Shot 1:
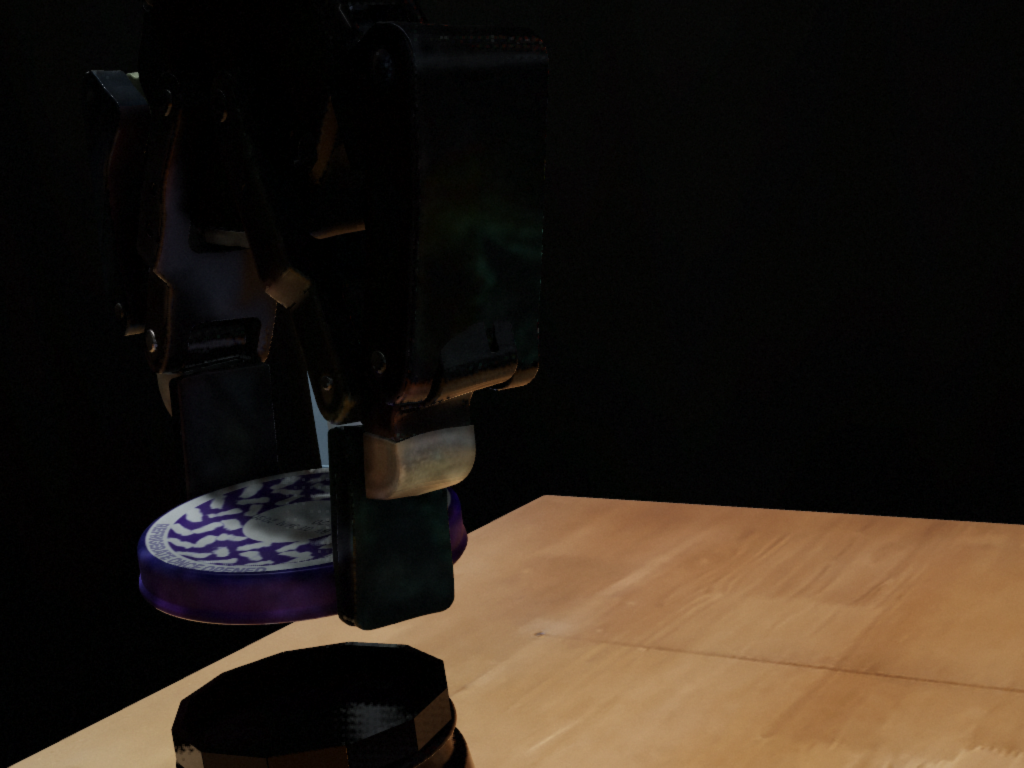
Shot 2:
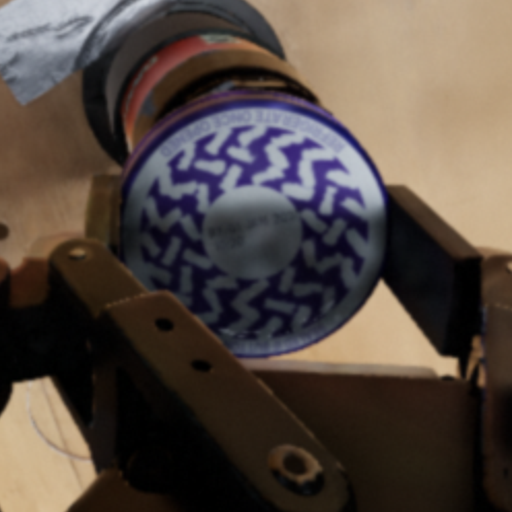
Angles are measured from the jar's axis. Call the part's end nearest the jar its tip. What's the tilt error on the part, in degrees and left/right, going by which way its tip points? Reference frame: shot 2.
3.5° right

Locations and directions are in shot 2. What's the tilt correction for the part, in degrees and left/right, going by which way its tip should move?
3.5° left

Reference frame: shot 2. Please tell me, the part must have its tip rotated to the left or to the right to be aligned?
To the left.

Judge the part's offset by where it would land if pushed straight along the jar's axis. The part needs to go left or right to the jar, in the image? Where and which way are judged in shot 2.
Right

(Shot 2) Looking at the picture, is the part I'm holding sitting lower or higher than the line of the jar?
higher

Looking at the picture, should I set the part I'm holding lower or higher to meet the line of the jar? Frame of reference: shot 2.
lower
